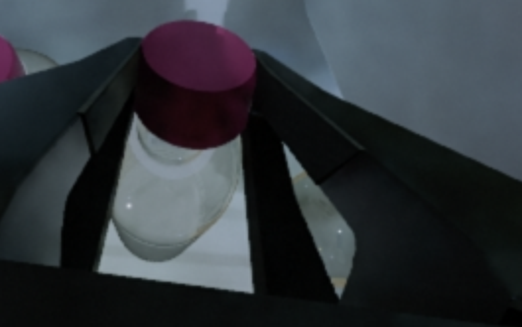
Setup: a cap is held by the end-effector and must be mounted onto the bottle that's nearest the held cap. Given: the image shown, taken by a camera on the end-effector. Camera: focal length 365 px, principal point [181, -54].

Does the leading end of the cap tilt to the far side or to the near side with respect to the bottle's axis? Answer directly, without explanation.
Near side
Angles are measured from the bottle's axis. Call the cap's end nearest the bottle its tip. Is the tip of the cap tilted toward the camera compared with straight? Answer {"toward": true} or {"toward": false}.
{"toward": true}
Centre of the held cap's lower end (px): [190, 100]
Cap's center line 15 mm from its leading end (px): [198, 54]
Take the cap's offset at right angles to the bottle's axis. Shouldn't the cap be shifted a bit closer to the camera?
No
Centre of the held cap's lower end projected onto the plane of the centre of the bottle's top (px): [182, 133]
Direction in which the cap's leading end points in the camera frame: [-0.13, 0.93, 0.34]
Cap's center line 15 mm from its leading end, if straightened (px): [196, 77]
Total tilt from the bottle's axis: 27 deg
